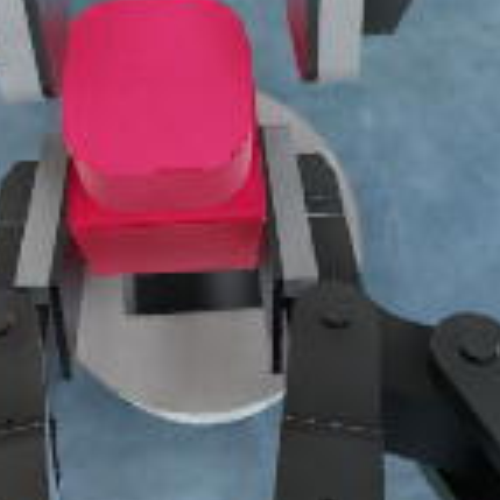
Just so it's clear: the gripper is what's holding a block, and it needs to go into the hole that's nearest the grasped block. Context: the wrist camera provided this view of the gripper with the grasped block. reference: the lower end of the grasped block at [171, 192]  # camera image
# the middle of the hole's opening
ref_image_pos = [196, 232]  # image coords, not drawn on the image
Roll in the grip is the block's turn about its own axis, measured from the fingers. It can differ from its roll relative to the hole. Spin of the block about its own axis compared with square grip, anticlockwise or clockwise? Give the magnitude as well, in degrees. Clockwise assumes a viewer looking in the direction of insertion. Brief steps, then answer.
Across its leading end, its midline runs from [93, 196] to [250, 187]
Square in the fingers, that would run from [93, 194] to [250, 189]
So it's rolled about 1° anticlockwise
=> anticlockwise, 1 degree

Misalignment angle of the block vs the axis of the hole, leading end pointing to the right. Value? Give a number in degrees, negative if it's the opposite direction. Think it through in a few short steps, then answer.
Leading end at [171, 192]
50 mm back along its center line: [159, 98]
If it were straight, that would be at [156, 108]
The difference has a component of 3.1 px to the right
At about 6.52 px/mm, that's 3.1 / 6.52 = 0.5 mm
Its top leans asin(0.5 / 50) = 1° that way, so its leading end points to the left
=> -1

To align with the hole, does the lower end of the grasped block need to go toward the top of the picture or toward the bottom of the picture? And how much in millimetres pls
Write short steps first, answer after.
Leading end at [171, 192], hole at [196, 232]
Gap along the axis ≈ 32.3 mm
Pushed straight in, it lands at [178, 227]
Its miss has a component of 5.1 px toward the top of the picture
Scale that way ≈ 4.41 px/mm
Offset = 5.1 / 4.41 = 1.2 mm
=> down, 1.2 mm

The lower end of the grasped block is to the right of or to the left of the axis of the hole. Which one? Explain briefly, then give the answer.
Leading end at [171, 192], hole at [196, 232]
Gap along the axis ≈ 32.3 mm
Pushed straight in, it lands at [178, 227]
Its miss has a component of 18.6 px to the left
Scale that way ≈ 4.34 px/mm
Offset = 18.6 / 4.34 = 4.3 mm
=> left

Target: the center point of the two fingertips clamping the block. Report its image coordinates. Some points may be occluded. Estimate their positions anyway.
[168, 188]

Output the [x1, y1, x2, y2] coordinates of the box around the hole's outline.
[120, 154, 280, 316]

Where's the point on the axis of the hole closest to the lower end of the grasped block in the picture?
[193, 197]

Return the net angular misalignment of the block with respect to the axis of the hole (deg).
2 degrees

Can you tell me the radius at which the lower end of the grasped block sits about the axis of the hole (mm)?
4.4 mm
